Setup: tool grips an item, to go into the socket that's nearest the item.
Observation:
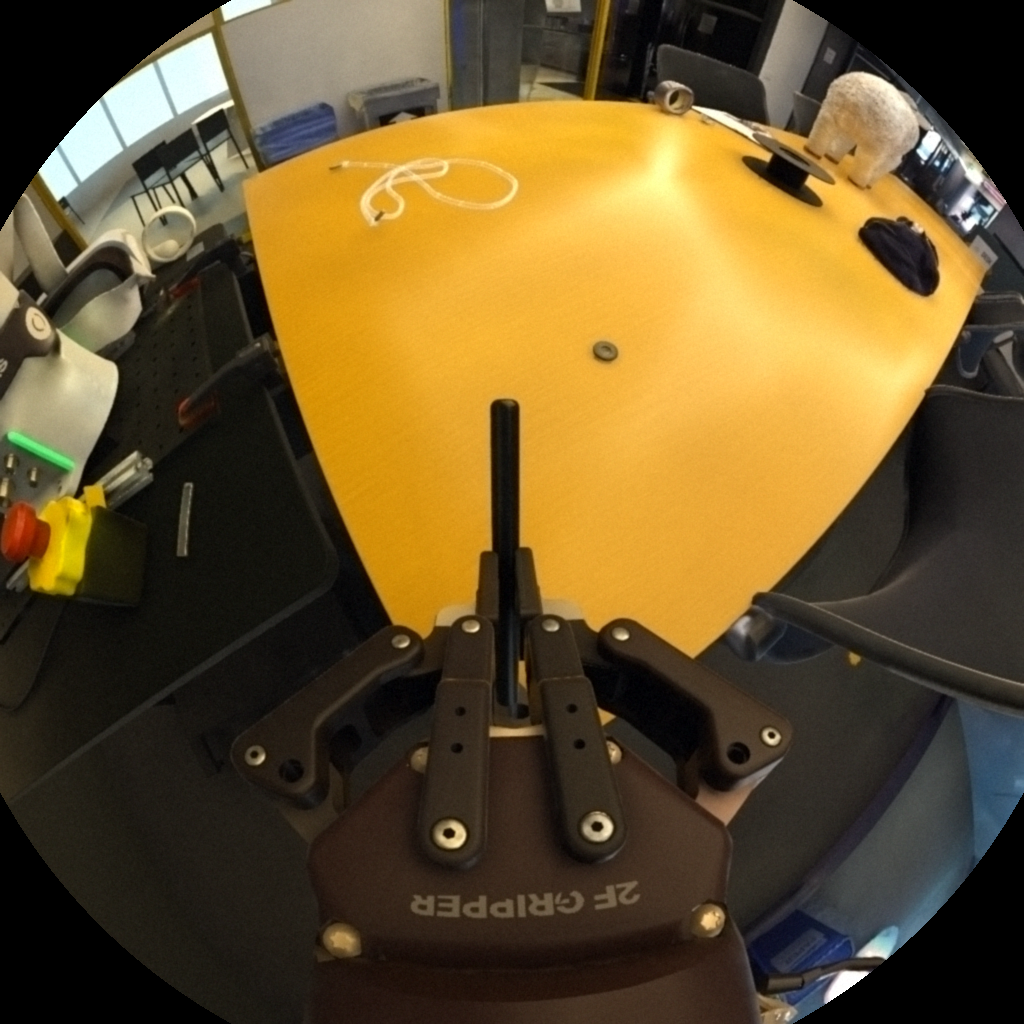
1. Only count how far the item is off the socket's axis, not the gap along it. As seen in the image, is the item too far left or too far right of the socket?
Too far left
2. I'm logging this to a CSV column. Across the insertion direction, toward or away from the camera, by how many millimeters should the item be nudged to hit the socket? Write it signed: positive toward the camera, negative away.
-2
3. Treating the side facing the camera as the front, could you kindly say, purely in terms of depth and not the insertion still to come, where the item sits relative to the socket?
In front of it
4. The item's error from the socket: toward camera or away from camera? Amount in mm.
Toward camera, 2 mm.
